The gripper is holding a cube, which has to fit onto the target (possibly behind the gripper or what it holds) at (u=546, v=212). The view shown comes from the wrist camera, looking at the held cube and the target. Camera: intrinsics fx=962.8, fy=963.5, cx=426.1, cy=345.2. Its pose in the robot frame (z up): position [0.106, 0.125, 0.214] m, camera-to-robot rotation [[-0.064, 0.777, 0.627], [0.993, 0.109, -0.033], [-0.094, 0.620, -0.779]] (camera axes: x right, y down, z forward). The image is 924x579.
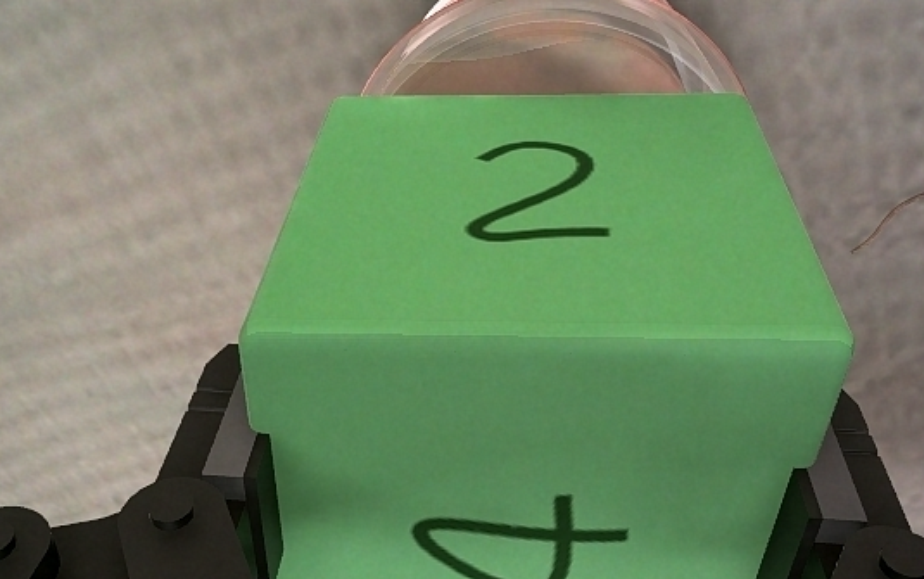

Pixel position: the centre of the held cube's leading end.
[520, 269]

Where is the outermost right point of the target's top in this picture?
[760, 212]

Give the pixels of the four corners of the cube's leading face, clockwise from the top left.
[327, 75], [749, 92], [674, 424], [346, 404]

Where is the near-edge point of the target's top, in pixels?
[551, 4]

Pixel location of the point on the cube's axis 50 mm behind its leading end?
[518, 451]

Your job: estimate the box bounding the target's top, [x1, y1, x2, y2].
[342, 8, 757, 369]

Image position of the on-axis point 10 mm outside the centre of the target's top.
[546, 240]

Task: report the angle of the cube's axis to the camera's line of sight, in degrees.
33°

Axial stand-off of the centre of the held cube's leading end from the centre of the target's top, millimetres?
10 mm

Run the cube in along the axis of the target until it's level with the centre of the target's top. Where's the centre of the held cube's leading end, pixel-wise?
[521, 241]

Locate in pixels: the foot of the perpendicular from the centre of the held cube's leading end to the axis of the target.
[546, 240]

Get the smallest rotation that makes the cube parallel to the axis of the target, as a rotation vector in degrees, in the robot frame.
[1, 1, 0]

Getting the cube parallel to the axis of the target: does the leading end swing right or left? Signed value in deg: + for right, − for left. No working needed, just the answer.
1

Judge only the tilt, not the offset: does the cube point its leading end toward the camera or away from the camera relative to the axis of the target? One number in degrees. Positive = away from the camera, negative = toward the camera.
1

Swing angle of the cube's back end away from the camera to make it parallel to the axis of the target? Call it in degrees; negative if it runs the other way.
1

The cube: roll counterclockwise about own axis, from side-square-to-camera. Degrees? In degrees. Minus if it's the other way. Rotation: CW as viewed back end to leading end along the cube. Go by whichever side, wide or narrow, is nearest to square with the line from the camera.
-3

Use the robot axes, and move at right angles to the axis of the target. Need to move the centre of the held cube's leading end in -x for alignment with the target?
Yes

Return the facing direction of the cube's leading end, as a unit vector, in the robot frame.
[0.02, -0.01, -1.00]

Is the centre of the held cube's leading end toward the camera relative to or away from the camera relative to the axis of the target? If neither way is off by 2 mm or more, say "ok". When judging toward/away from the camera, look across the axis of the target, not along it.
Away

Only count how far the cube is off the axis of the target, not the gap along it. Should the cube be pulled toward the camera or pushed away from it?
pulled

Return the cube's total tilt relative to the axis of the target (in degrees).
1°
